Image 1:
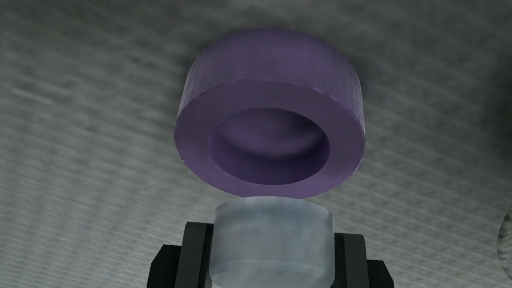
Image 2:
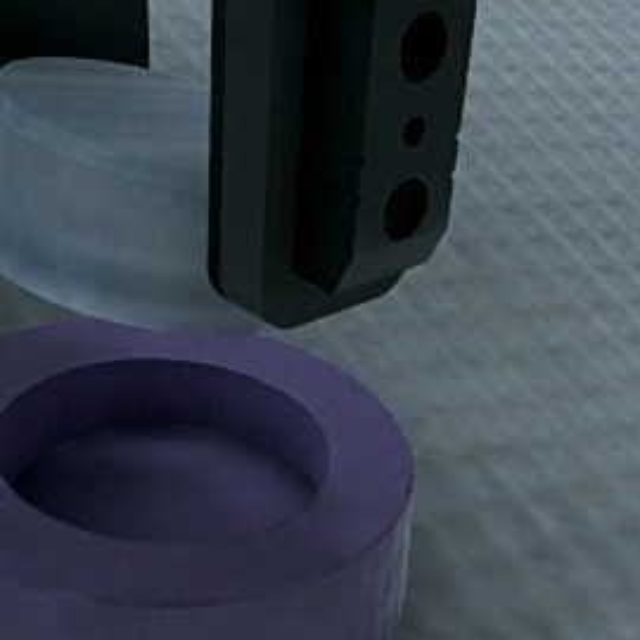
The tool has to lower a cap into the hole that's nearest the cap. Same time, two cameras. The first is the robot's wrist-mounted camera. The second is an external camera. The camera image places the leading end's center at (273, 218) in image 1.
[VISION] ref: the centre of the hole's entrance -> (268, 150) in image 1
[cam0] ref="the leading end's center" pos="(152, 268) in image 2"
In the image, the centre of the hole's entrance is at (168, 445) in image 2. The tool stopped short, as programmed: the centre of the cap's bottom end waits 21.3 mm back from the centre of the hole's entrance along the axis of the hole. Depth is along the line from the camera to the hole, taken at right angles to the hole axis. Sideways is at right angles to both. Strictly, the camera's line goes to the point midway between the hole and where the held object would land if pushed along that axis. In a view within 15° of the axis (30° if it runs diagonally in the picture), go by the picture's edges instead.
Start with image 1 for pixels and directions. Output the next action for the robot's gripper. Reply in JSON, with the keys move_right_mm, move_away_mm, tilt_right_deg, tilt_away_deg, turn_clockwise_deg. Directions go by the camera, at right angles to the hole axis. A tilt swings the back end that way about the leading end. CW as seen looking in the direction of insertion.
{"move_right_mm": -2.7, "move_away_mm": -2.0, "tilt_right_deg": -1, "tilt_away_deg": -11, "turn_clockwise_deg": 0}

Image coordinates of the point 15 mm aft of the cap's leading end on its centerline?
(270, 276)

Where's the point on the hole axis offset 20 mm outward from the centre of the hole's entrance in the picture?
(263, 209)

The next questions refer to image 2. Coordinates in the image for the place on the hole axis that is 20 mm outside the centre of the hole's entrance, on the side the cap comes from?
(158, 295)

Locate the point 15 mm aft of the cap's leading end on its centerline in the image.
(164, 131)

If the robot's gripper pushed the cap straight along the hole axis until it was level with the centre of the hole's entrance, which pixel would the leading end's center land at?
(163, 427)

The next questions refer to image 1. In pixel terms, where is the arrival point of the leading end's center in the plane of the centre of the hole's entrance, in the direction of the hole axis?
(277, 154)
